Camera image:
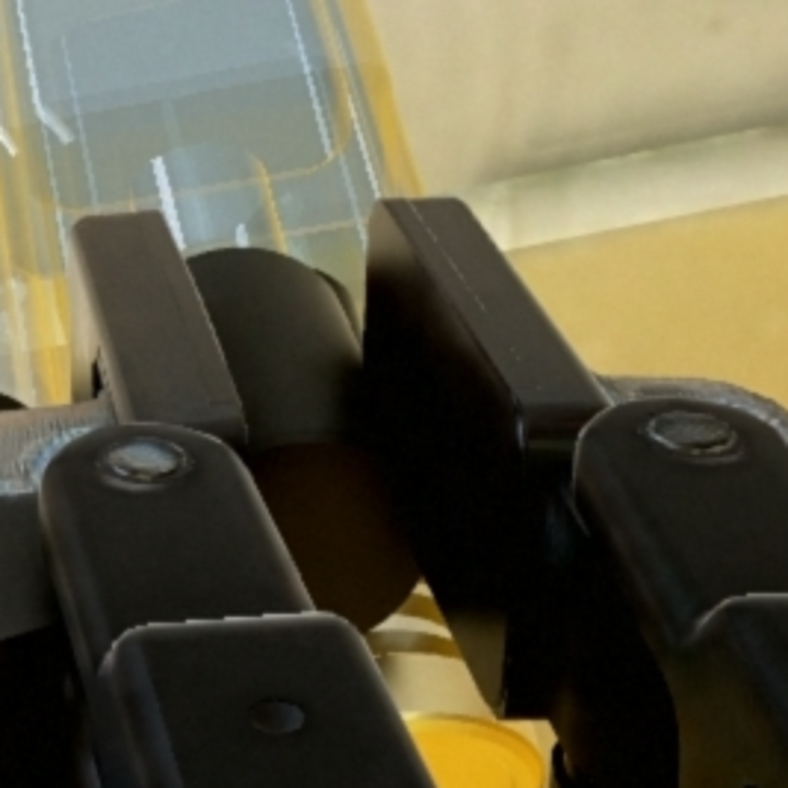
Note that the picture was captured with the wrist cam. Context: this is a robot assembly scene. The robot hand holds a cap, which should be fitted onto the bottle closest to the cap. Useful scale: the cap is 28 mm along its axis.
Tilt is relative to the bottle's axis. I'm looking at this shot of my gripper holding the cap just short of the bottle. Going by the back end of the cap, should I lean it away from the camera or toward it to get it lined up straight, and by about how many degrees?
Away from the camera, 17°
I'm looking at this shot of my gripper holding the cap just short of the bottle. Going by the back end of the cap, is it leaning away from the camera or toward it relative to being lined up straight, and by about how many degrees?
Toward the camera, 17°
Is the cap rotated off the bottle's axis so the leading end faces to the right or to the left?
Left
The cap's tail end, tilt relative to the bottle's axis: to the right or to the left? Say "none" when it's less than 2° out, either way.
Right
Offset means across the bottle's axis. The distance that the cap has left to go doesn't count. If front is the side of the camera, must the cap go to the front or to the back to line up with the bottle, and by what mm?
To the back, 2.4 mm.
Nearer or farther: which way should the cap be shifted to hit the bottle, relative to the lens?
Farther
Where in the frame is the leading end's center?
(230, 349)
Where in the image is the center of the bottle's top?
(220, 287)
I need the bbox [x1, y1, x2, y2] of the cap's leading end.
[114, 247, 346, 446]
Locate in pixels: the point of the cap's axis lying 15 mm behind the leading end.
(266, 452)
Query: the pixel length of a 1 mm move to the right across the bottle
11.8
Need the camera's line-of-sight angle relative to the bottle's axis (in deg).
49
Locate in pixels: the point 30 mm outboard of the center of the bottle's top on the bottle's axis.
(286, 579)
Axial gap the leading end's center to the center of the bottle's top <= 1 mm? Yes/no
No
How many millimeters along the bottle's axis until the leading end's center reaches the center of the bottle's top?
8.8 mm
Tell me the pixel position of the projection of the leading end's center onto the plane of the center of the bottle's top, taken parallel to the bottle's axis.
(212, 270)
